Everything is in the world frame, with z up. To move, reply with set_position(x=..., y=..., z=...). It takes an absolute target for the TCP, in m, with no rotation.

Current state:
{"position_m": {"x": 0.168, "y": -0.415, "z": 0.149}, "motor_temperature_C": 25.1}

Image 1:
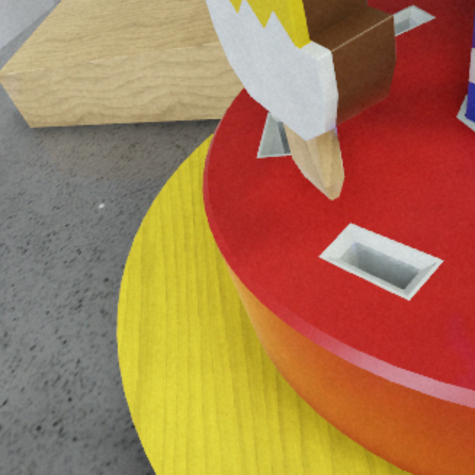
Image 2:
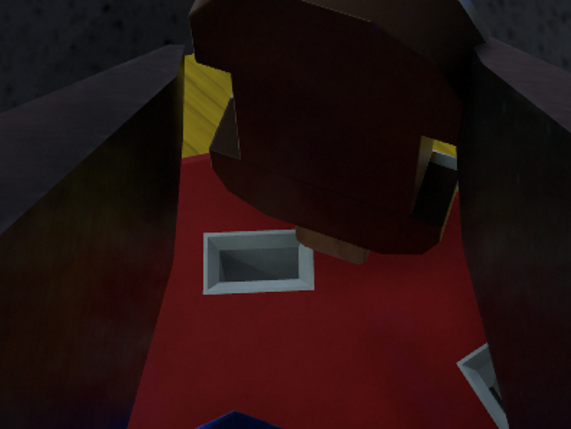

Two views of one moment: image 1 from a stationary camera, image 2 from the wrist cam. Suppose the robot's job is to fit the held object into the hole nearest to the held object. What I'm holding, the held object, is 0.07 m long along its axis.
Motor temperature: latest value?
25.1 C

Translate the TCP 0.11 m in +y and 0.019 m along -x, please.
set_position(x=0.149, y=-0.305, z=0.149)

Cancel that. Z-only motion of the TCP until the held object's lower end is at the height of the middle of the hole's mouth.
set_position(x=0.168, y=-0.415, z=0.140)
